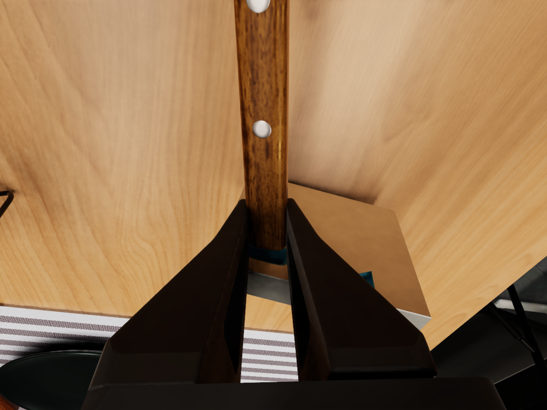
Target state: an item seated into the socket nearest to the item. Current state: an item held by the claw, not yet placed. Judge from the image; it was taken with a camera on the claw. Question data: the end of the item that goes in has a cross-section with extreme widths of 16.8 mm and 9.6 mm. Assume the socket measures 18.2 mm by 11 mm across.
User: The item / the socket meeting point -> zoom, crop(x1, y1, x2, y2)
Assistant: crop(170, 120, 320, 270)
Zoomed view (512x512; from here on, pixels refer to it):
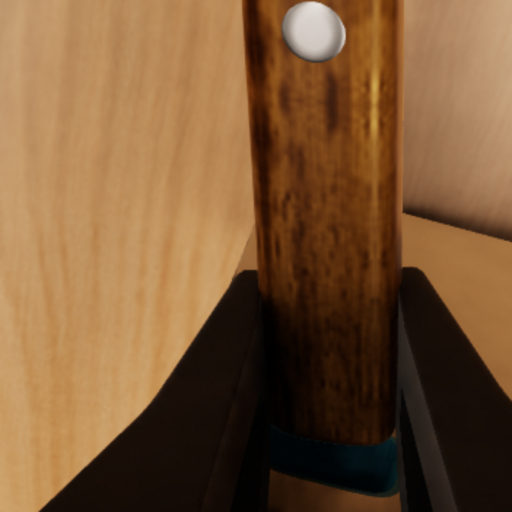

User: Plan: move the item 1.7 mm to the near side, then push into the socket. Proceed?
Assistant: Not yet. Tilt the item's tail end 12.8° right and 3.4° to the far side, pivoting on its leading end. Roll it 3.4° counterclockwise, as seen from its tail end. Then make that move, and slide it straight in.

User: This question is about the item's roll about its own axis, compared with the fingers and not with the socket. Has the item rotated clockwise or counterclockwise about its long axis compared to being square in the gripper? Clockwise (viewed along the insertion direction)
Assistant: clockwise

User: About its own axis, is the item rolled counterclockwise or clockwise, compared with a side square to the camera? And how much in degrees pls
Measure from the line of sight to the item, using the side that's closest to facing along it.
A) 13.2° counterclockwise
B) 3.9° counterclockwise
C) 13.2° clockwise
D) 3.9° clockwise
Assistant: C
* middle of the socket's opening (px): (331, 450)
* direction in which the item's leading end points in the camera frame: [0.01, 0.78, 0.62]
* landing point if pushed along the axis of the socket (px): (330, 440)
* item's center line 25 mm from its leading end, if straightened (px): (379, 278)
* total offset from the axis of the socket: 1.8 mm
